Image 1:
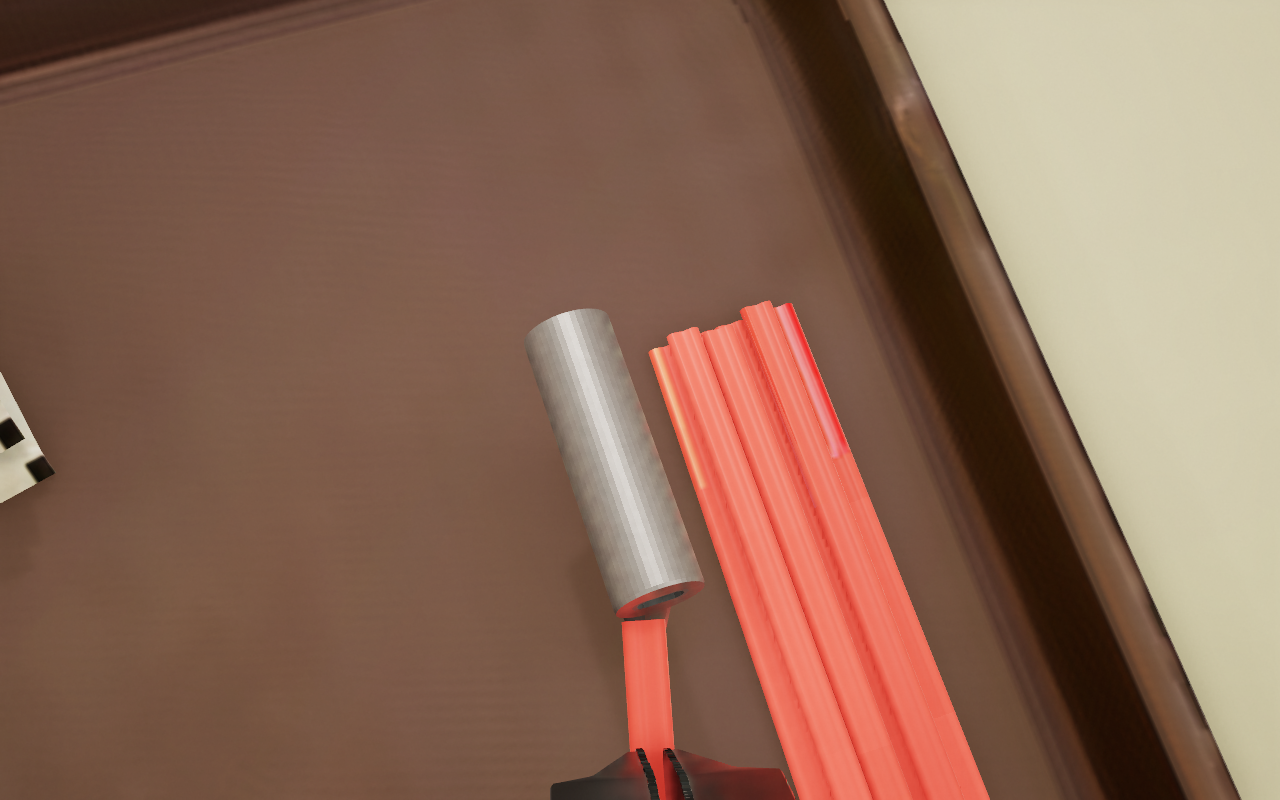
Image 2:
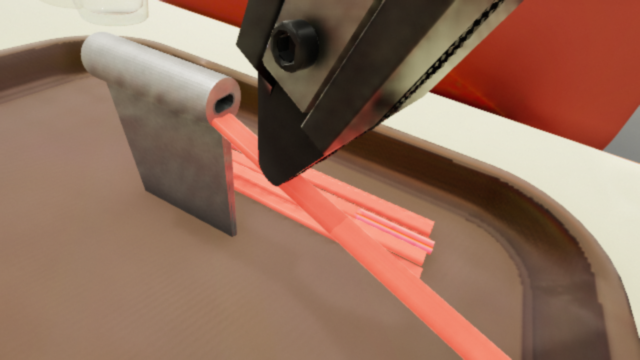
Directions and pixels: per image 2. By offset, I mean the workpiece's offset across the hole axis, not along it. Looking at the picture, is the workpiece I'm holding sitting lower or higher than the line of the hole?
lower
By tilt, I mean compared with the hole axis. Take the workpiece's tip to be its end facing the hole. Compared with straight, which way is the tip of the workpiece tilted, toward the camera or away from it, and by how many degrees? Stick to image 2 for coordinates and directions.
Away from the camera, 6°
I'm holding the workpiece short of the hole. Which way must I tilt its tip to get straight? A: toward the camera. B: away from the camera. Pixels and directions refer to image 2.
A
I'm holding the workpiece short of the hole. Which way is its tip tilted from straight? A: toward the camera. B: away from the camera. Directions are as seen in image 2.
B
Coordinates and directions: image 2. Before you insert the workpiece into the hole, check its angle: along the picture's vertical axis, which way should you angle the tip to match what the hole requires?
Down
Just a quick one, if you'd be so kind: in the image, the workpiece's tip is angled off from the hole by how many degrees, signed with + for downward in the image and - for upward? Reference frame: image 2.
-16°
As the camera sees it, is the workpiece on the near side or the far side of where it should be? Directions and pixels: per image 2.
the near side
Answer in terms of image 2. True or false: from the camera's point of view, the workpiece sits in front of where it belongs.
True
